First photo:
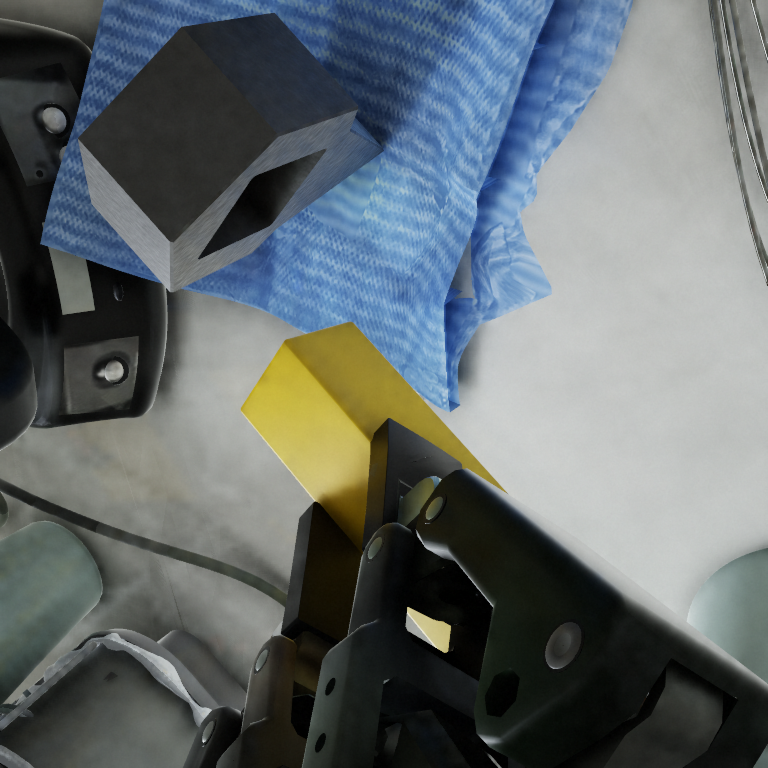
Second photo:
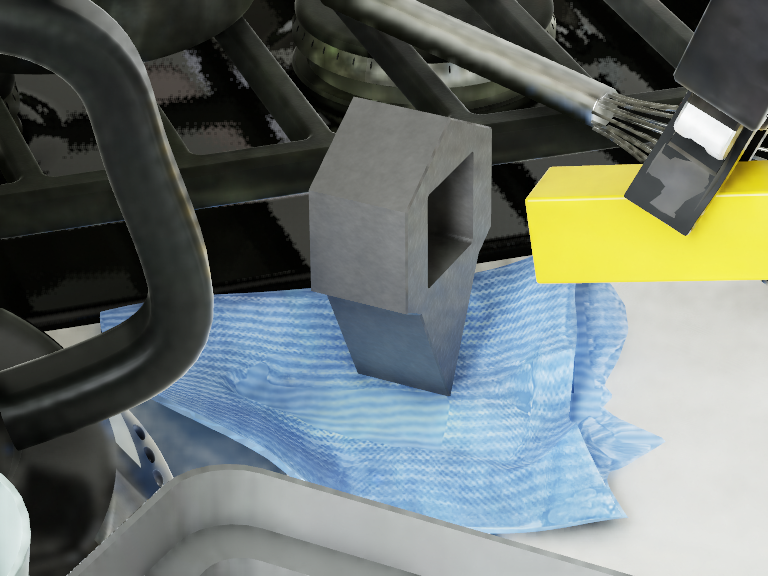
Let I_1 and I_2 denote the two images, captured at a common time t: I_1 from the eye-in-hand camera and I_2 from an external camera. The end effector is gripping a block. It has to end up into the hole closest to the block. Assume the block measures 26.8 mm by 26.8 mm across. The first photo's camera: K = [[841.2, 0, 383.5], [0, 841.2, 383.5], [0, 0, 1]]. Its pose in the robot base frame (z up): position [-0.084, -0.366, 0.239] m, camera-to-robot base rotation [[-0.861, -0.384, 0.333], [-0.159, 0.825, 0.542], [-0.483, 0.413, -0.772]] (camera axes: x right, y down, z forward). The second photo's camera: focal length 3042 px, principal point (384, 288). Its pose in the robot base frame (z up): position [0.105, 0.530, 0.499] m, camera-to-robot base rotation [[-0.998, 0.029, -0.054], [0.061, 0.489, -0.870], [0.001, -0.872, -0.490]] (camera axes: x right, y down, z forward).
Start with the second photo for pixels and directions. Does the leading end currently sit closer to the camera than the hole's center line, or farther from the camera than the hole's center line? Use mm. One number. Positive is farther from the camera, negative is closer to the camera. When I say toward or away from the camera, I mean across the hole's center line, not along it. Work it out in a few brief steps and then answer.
The second photo: leading end at (542, 225), hole at (450, 219)
The first photo: leading end at (295, 363), hole at (263, 203)
Let g be the gap along the axis, d the offset away from the second photo's camera, and s the offset downward in the second photo
s ≈ -4.6 mm
In the second photo it looks 26.4 mm out along the axis: 0.93 g + 0.37 d = 26.4
In the first photo it looks -21.3 mm across the axis (right is positive): 0.99 d + 0.12 s = -21.3
Solving: g = 36.7 mm, d = -21.0 mm
Answer: -21.0

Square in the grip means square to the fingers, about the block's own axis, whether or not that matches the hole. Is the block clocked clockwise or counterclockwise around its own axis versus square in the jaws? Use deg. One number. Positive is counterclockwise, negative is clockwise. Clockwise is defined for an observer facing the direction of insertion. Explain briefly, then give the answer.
Across its leading end, its midline runs from (536, 182) to (548, 267)
Square in the fingers, that would run from (538, 180) to (546, 269)
So it's rolled about 8° counterclockwise
Answer: 8

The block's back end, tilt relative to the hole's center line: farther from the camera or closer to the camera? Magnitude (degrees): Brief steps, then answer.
If it were straight, the block would be seen about 70° from end-on
It's seen about 73° from end-on
Its back end leans 73 - 70 = 3° farther from the camera, so its leading end points closer to the camera
Answer: farther, 3°

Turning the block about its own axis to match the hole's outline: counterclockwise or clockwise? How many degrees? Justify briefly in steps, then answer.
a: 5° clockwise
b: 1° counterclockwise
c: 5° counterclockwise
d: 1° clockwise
Across its leading end, its midline runs from (536, 182) to (548, 267)
Matched to the hole, that would run from (535, 183) to (549, 265)
So it's rolled about 5° clockwise
Answer: c

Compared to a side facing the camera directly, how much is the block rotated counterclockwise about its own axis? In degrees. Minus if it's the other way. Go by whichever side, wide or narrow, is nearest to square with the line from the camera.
21

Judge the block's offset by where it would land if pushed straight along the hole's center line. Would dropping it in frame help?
Yes

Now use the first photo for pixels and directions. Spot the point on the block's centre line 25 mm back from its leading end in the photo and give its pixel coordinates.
(357, 435)

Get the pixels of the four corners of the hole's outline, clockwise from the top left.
(253, 176), (328, 147), (270, 225), (196, 260)

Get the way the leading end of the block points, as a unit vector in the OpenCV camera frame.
[-0.64, -0.72, 0.26]

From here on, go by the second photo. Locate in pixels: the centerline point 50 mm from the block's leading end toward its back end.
(709, 221)

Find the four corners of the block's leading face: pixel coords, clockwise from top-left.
(548, 165), (560, 250), (535, 285), (523, 198)

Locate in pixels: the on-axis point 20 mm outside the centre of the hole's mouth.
(510, 233)

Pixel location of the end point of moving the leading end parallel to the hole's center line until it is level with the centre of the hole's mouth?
(428, 198)

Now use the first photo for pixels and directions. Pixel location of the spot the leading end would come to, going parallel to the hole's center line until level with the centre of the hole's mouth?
(200, 257)
